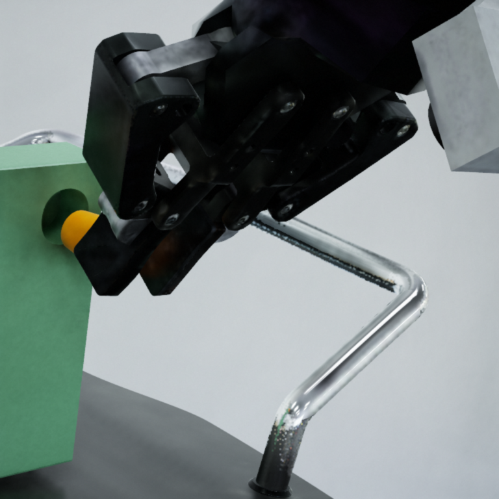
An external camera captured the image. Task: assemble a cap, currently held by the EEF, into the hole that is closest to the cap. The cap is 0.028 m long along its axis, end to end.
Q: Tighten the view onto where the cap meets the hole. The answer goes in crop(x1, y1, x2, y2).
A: crop(20, 170, 150, 300)
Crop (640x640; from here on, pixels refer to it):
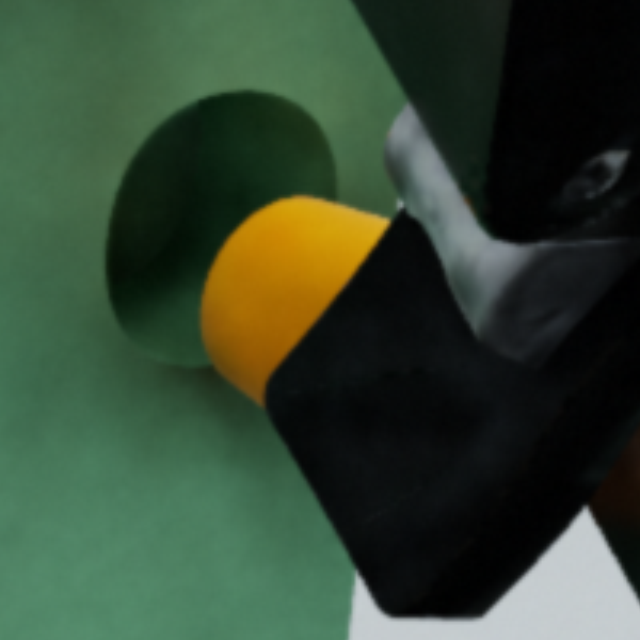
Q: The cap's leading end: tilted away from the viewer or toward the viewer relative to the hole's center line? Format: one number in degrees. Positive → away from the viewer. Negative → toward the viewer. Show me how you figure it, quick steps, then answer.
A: If it were straight, the cap would be seen about 42° from end-on
It's seen about 44° from end-on
Its rear end leans 44 - 42 = 2° away from the viewer, so its leading end points toward the viewer
So: -2
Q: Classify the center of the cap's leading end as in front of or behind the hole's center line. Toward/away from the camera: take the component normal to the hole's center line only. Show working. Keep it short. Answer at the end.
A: Leading end at [278, 292], hole at [222, 228]
Gap along the axis ≈ 2.2 mm
Pushed straight in, it lands at [259, 283]
Its miss has a component of 57.3 px away from the viewer
Scale that way ≈ 10.32 px/mm
Offset = 57.3 / 10.32 = 5.6 mm
So: behind
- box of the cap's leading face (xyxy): [195, 193, 360, 390]
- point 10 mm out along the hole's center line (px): [307, 269]
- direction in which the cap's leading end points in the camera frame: [-0.69, -0.32, 0.65]
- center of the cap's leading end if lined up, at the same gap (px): [241, 237]
